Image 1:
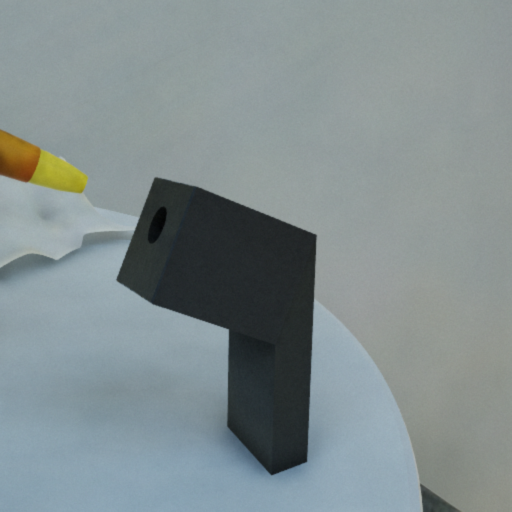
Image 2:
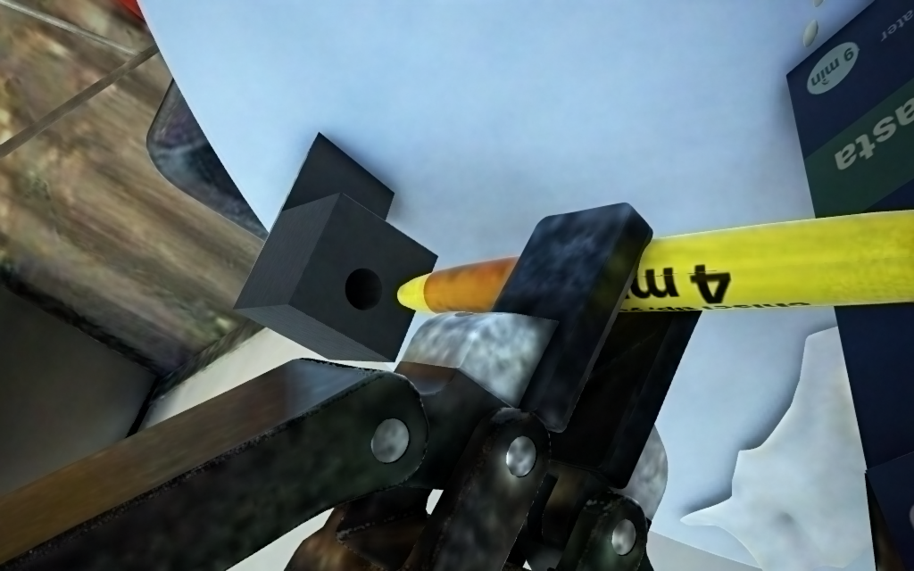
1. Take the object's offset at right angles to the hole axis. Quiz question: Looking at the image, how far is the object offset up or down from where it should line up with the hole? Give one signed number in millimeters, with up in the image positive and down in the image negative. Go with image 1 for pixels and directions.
+3.3 mm

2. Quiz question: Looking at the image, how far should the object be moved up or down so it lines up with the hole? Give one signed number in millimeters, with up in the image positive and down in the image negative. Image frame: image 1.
-3.3 mm

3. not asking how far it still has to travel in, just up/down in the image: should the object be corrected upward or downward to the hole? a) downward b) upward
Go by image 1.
a
